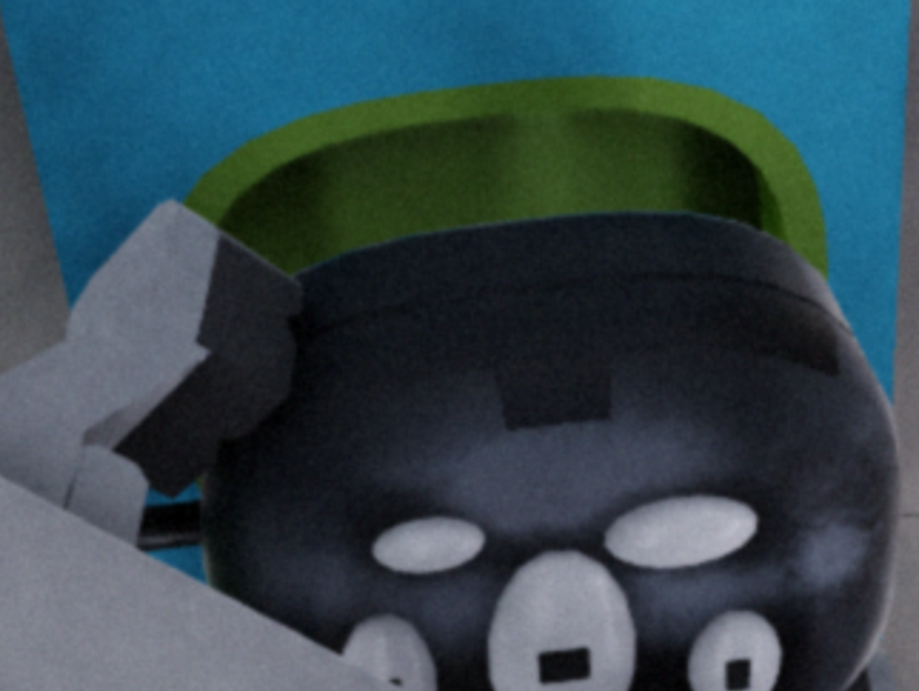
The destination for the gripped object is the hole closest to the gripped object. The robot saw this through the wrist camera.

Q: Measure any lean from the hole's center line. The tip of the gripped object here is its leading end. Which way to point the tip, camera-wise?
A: Away from the camera.
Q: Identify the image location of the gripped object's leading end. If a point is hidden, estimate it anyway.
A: (529, 435)
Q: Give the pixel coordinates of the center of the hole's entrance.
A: (499, 345)
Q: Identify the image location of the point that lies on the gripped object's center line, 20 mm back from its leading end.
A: (557, 562)
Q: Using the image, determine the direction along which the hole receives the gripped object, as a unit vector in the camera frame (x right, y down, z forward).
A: [-0.09, -0.49, 0.87]
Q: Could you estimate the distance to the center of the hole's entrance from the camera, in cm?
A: 19.6 cm
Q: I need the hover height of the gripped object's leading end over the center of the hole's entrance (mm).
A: 20.7
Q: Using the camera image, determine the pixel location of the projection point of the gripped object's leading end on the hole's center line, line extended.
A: (521, 444)
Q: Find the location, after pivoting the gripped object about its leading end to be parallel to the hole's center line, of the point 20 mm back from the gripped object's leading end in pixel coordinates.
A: (556, 551)
